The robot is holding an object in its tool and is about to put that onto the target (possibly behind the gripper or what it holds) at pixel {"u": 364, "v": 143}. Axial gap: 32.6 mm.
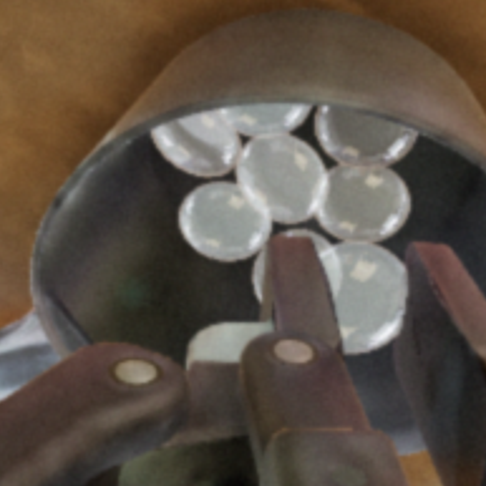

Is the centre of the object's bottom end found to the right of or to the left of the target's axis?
left

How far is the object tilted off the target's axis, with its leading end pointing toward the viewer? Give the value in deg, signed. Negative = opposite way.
-15

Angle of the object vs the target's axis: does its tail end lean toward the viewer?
yes

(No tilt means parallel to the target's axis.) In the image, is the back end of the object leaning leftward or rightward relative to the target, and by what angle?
Rightward, 10°

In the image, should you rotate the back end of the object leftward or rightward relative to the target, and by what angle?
Leftward, 10°

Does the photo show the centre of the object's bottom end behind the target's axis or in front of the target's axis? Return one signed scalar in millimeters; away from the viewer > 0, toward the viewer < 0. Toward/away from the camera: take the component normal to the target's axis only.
4
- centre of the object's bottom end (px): (349, 286)
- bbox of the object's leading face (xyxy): [293, 237, 405, 333]
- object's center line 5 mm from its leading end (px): (353, 303)
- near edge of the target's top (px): (366, 118)
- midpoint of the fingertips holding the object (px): (350, 296)
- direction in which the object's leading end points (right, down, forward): [0.00, -0.37, 0.93]
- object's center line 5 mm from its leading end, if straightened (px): (347, 309)
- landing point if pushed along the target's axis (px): (357, 158)
